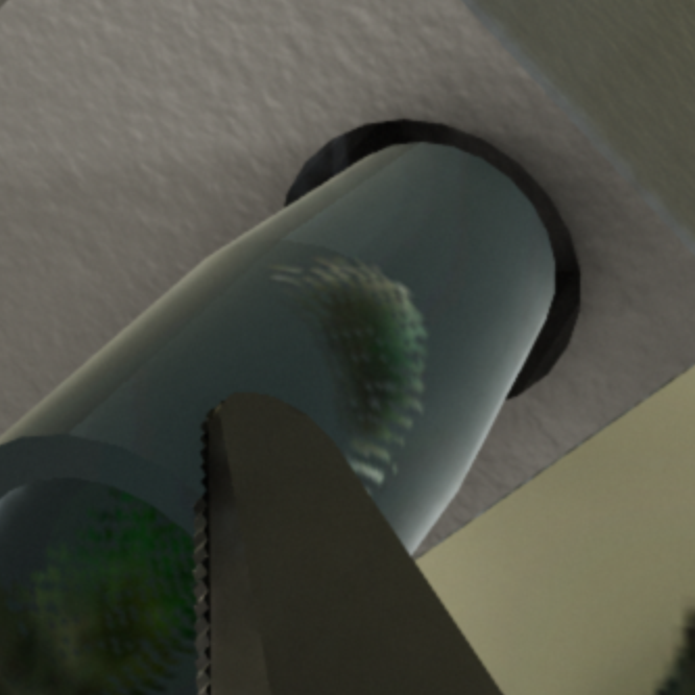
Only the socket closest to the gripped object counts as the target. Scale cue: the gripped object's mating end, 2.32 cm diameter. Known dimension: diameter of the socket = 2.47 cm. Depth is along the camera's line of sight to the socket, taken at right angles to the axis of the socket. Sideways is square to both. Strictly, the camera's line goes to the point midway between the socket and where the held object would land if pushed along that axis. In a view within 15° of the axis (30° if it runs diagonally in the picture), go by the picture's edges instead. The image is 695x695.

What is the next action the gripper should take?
Swing the gripped object's tail end 2° right, pivoting on its leading end. Move the gripped object 3.4 mm away from the camera. Then guide it straight in.
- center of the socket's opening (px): [426, 267]
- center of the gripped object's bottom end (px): [437, 258]
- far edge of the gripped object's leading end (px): [372, 338]
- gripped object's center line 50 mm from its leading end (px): [121, 603]
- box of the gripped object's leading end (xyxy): [322, 140, 556, 371]
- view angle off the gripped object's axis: 33°
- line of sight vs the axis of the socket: 33°
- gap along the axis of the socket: 3.2 mm
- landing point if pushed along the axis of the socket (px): [450, 240]
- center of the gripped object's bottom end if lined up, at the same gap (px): [412, 285]
